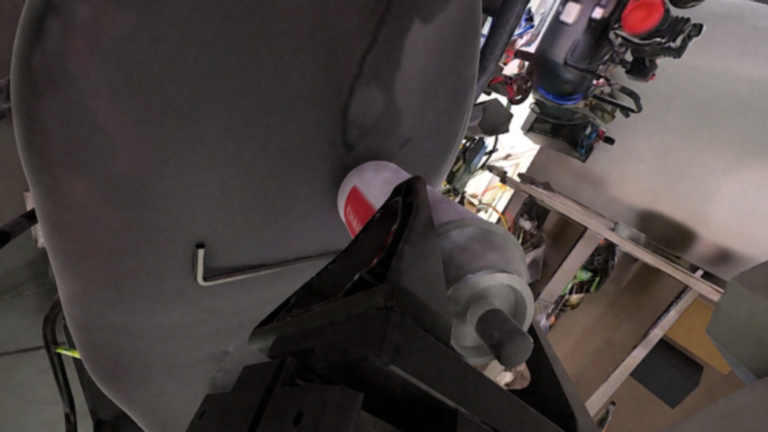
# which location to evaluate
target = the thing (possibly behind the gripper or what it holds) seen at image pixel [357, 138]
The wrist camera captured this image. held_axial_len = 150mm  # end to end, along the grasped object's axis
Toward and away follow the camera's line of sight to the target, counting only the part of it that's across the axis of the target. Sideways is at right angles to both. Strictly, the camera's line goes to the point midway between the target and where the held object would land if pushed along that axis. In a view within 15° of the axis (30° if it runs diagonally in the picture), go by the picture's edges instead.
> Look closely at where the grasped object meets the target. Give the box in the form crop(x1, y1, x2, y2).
crop(220, 22, 630, 432)
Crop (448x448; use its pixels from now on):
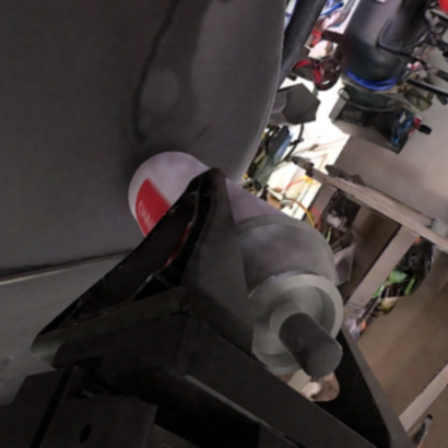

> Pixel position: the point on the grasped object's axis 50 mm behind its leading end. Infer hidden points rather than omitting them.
(196, 221)

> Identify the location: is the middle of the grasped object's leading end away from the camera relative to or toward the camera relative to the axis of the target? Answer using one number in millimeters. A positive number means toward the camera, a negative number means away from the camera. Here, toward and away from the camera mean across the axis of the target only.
-28.7

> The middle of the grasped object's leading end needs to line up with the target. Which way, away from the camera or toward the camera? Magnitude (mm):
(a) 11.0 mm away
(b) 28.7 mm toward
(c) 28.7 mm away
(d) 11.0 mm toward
b

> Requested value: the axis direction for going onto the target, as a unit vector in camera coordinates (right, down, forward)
[-0.58, -0.52, 0.62]

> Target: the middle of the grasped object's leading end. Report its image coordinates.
(170, 193)

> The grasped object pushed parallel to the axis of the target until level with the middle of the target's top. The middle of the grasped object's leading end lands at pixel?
(154, 179)

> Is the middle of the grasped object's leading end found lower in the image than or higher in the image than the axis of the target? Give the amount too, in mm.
Lower, 23.2 mm

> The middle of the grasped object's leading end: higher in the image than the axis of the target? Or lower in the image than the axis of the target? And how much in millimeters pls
Lower, 23.2 mm

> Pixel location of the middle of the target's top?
(150, 126)

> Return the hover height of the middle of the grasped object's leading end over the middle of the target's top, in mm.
18.7 mm

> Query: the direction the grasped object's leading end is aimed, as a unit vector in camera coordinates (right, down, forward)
[-0.27, -0.31, 0.91]

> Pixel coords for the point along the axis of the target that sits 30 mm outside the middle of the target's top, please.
(180, 148)

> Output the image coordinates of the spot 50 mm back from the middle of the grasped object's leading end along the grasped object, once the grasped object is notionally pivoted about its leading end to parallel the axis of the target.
(224, 240)

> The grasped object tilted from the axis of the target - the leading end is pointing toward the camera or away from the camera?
Away

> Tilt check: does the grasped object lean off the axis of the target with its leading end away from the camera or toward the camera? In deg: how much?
Away, 27 deg
